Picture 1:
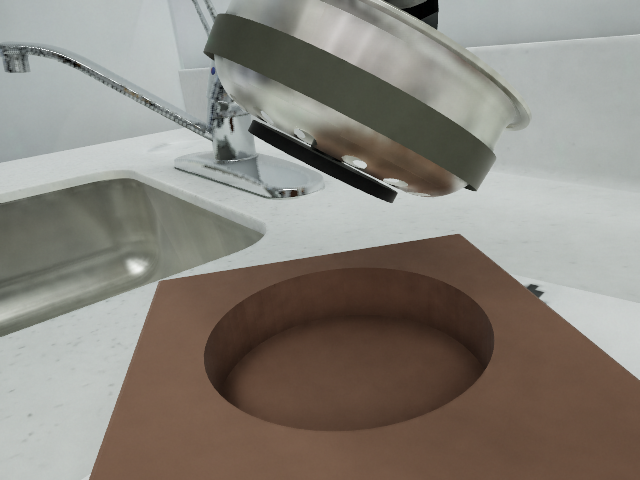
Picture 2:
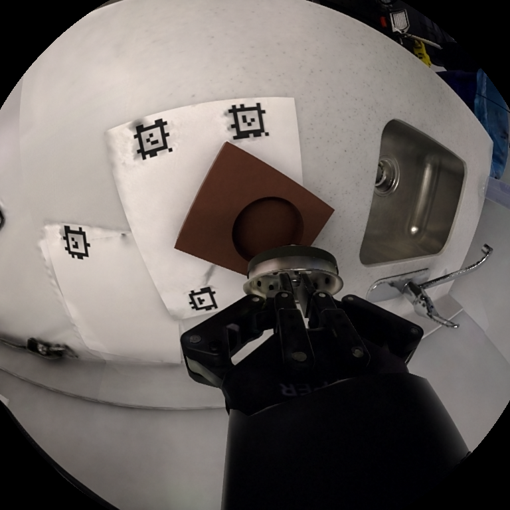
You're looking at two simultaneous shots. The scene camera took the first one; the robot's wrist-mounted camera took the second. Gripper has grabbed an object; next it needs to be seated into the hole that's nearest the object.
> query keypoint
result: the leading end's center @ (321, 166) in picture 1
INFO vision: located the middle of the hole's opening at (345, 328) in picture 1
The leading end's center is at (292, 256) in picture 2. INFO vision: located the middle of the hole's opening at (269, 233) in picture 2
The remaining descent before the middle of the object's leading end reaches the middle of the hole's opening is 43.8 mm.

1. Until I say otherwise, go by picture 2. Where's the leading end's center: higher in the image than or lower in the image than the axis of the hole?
Lower

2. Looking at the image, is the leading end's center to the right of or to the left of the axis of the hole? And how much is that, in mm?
8.6 mm right

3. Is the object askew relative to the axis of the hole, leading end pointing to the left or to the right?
Right

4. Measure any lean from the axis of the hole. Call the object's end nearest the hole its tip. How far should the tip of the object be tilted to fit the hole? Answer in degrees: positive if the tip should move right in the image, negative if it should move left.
-13°

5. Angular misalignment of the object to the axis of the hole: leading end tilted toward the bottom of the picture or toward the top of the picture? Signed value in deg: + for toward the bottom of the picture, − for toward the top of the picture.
-31

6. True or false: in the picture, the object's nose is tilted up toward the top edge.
True
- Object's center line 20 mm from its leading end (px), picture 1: (355, 95)
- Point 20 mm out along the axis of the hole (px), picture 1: (339, 262)
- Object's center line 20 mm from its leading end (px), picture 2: (292, 277)
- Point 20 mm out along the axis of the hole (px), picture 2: (275, 241)
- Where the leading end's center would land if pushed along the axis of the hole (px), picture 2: (277, 236)
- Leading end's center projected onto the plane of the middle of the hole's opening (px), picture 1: (336, 311)

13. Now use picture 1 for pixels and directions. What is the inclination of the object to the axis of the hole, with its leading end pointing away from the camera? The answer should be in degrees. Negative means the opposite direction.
-10

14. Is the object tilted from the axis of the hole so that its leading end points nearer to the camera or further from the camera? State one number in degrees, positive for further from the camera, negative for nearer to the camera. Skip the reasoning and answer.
-10
